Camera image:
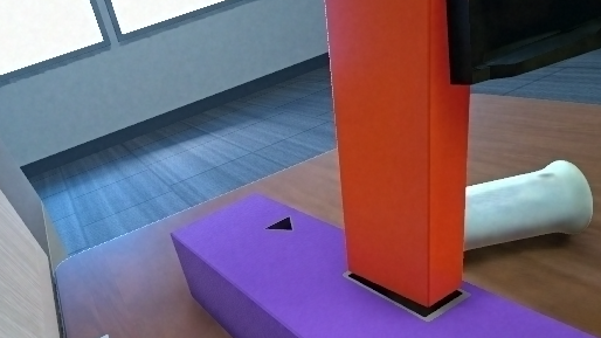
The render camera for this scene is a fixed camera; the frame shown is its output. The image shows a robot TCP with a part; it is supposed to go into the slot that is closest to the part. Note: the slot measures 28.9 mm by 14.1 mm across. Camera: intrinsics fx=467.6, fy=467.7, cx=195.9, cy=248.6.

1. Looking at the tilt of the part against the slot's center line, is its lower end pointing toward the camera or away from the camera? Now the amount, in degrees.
Toward, 3 degrees
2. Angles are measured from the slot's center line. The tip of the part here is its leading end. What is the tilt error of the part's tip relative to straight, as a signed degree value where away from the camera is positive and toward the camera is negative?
-3°
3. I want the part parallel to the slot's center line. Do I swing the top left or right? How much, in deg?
Left, 3 degrees
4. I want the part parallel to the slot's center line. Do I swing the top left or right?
Left
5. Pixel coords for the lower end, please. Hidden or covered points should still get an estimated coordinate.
(400, 278)
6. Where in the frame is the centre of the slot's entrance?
(401, 283)
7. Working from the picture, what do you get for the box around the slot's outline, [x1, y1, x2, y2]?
[347, 256, 463, 317]
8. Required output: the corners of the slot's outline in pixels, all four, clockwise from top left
(347, 275), (381, 256), (463, 293), (424, 317)
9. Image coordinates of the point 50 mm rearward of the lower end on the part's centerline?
(396, 101)
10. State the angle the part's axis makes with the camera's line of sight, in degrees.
57 degrees
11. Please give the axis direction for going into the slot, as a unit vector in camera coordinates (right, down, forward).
[0.28, 0.84, 0.46]
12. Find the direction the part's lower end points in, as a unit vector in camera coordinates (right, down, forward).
[0.22, 0.87, 0.44]
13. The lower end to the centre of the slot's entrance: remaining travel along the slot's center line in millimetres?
2 mm
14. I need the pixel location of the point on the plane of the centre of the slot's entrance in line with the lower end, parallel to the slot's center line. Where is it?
(401, 283)
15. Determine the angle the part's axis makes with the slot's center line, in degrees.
4 degrees
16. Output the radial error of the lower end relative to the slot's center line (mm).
0 mm
